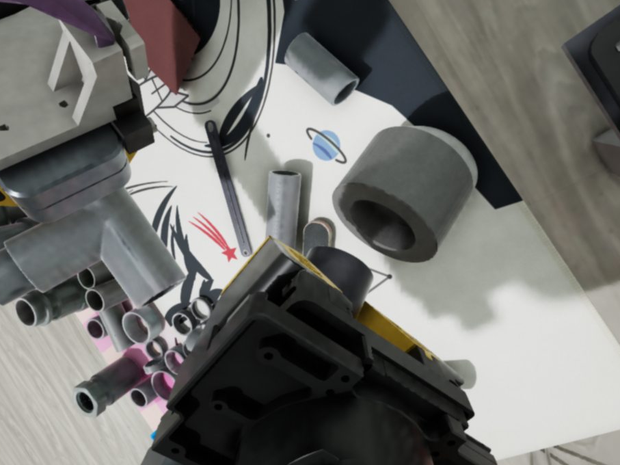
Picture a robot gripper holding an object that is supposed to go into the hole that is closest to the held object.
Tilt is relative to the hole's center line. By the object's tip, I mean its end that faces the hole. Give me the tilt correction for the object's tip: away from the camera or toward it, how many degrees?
Toward the camera, 5°

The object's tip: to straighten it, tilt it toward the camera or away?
Toward, by 5°.

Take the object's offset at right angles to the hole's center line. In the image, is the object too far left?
Yes

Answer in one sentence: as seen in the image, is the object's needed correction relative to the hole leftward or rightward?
Its needed correction is rightward.

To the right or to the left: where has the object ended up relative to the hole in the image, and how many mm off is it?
To the left, 5.6 mm

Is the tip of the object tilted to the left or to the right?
The tip is tilted to the left.

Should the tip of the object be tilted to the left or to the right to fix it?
The tip should be tilted to the right.
